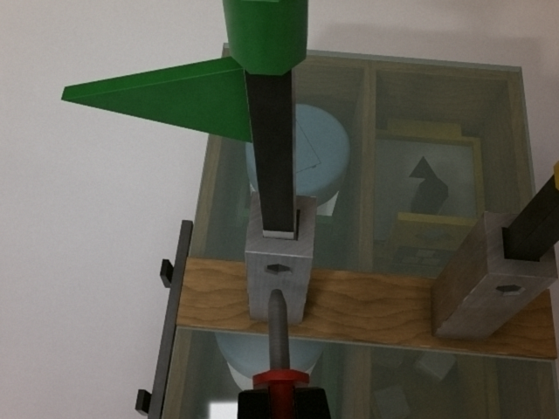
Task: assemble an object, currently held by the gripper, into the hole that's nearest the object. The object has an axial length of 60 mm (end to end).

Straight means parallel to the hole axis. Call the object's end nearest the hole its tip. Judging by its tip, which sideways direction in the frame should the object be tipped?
Right
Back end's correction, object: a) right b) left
b
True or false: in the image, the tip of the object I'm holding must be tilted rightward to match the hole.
True
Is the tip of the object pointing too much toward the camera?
No
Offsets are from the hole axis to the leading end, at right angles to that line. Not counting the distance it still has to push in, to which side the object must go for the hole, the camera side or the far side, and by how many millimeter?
To the camera side, 6.0 mm.
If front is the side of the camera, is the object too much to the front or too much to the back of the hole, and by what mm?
Too much to the back, 6.0 mm.
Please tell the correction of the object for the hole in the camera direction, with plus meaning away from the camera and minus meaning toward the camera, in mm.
-6.0 mm
